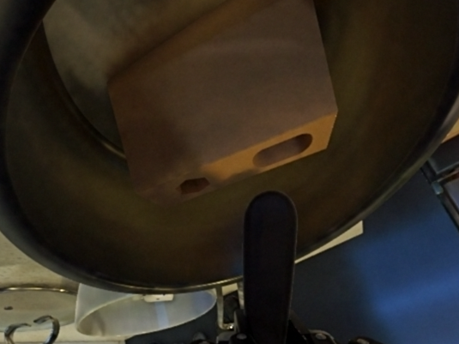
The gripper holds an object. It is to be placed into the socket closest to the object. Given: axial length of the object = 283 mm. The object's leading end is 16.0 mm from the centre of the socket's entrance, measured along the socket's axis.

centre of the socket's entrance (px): (281, 151)
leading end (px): (270, 189)
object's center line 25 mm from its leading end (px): (269, 237)
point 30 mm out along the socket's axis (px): (295, 209)
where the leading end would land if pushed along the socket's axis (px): (263, 160)
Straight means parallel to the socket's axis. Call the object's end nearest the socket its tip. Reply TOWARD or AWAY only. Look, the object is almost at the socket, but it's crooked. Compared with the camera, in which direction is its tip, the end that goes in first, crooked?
TOWARD
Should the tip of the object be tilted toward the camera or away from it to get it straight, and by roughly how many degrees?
Away from the camera, 13°
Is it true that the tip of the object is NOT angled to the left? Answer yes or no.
yes
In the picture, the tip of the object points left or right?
right
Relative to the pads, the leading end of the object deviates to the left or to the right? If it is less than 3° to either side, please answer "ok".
ok
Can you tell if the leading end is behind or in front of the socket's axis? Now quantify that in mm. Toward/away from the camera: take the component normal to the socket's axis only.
1 mm behind
